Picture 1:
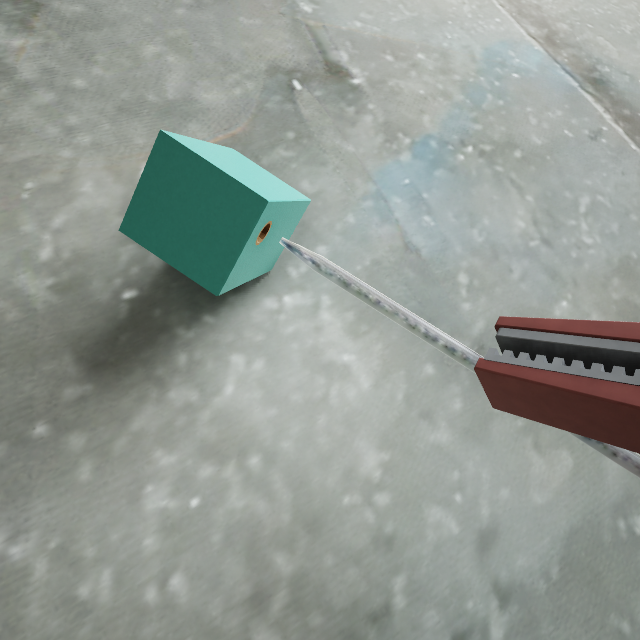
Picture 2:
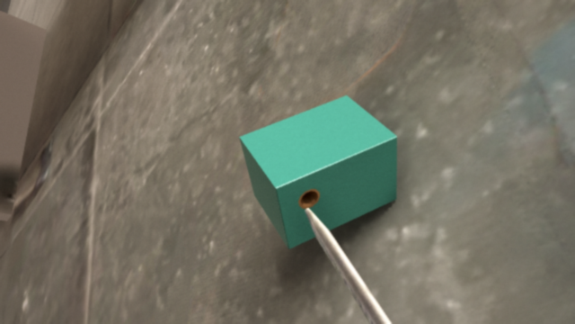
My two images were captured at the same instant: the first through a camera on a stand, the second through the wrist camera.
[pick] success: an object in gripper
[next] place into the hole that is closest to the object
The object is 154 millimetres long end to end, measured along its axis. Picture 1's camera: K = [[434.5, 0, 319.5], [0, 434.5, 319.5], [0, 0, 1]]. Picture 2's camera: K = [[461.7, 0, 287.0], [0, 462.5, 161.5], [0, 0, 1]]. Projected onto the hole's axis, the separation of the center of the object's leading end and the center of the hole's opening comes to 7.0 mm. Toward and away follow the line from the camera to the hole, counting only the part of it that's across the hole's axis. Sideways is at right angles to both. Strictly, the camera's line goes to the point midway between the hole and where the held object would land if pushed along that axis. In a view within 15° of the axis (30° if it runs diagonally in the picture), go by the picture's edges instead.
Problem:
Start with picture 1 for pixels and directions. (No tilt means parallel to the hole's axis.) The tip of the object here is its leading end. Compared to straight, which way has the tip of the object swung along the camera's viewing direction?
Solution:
Away from the camera
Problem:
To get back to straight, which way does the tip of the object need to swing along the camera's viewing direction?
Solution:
Toward the camera
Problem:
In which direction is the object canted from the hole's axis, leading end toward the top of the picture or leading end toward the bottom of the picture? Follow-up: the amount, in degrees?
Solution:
down, 1.2 degrees
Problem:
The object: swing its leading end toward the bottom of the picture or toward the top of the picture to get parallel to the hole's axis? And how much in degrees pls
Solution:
up, 1.2 degrees
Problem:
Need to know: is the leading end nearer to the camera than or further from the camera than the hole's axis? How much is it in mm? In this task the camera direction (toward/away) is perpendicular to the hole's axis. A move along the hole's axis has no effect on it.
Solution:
nearer, 5 mm
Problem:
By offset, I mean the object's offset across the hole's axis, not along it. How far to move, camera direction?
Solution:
5 mm away from the camera.
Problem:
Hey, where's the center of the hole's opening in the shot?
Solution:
(263, 233)
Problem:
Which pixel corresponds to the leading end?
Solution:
(281, 240)
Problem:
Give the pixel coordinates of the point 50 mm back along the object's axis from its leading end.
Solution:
(418, 326)
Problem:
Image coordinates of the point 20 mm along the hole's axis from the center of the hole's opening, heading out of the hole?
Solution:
(314, 267)
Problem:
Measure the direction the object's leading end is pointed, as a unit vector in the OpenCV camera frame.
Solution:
[-0.83, -0.54, 0.11]
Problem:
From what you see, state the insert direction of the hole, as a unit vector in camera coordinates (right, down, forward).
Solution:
[-0.83, -0.55, 0.04]
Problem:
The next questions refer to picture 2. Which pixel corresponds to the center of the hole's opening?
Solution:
(309, 199)
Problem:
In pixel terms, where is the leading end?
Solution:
(307, 210)
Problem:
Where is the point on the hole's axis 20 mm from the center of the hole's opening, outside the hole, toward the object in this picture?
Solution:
(335, 232)
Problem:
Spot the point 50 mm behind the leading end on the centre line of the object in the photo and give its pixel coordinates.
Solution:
(376, 315)
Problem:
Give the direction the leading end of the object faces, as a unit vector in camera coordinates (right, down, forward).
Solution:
[-0.36, -0.52, 0.78]
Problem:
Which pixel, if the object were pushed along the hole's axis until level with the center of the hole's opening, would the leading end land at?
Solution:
(298, 199)
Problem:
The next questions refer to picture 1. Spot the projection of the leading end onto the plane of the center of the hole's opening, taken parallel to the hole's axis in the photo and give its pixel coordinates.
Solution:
(262, 227)
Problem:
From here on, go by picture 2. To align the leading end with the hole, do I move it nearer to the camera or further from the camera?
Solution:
further
